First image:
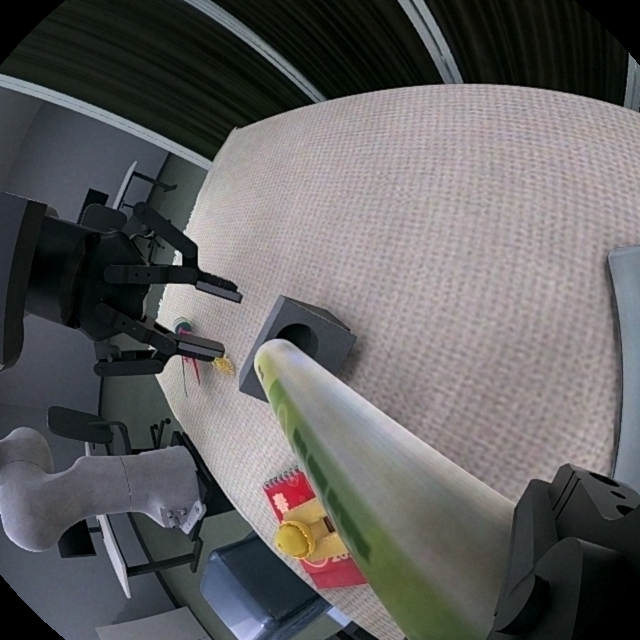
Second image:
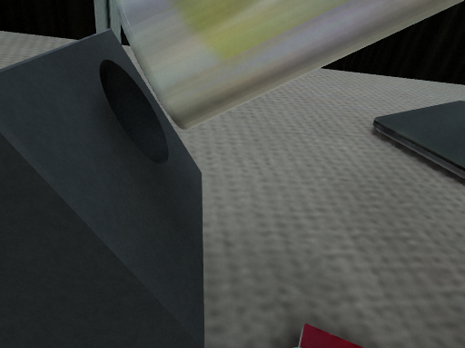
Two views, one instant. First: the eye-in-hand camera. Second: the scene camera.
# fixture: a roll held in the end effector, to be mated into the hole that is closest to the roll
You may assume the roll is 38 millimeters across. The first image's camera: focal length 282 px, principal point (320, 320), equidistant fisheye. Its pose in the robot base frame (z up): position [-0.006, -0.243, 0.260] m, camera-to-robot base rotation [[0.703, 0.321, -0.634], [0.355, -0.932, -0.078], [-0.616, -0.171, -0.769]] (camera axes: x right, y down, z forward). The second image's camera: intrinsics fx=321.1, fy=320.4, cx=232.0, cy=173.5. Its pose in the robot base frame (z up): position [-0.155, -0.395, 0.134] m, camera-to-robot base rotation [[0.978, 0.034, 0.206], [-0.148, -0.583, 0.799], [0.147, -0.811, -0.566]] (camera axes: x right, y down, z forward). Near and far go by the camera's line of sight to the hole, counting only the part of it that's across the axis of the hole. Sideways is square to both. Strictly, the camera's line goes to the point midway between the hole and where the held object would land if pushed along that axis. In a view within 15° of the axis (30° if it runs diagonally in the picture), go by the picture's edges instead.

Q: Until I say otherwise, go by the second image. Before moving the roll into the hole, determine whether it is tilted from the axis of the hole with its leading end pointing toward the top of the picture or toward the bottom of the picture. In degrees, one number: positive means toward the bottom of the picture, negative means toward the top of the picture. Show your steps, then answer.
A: Leading end at (150, 69)
30 mm back along its center line: (250, 22)
If it were straight, that would be at (249, 16)
The difference has a component of 5.2 px toward the bottom of the picture
At about 4.04 px/mm, that's 5.2 / 4.04 = 1.3 mm
Its tail end leans asin(1.3 / 30) = 2° that way, so its leading end points toward the top of the picture
Final answer: -2
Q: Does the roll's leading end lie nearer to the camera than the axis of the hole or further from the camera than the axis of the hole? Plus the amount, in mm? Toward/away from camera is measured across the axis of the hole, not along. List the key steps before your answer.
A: The second image: leading end at (150, 69), hole at (138, 113)
The first image: leading end at (277, 361), hole at (296, 345)
Let g be the gap along the axis, d the offset away from the second image's camera, and s the offset downward in the second image
s ≈ -9.4 mm
In the second image it looks 9.0 mm out along the axis: 0.95 g + 0.31 d + 0.01 s = 9.0
In the first image it looks -20.1 mm across the axis (right is positive): 0.93 d + 0.37 s = -20.1
Solving: g = 15.4 mm, d = -17.9 mm
Final answer: 17.9 mm nearer
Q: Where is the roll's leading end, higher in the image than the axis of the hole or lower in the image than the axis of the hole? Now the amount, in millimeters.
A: 9.4 mm higher
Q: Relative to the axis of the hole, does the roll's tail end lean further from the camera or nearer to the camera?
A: Further
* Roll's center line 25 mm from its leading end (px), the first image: (284, 370)
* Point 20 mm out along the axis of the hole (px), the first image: (300, 352)
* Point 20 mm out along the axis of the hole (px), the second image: (189, 86)
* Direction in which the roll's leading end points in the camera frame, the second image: [-0.91, 0.42, 0.03]
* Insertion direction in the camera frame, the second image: [-0.90, 0.42, 0.14]
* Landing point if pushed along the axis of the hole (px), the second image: (104, 95)
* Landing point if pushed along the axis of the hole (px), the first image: (275, 356)
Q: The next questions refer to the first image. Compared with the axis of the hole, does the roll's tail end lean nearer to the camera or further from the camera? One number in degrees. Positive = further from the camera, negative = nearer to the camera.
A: -1
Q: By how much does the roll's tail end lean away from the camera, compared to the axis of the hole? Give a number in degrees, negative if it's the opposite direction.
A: -1
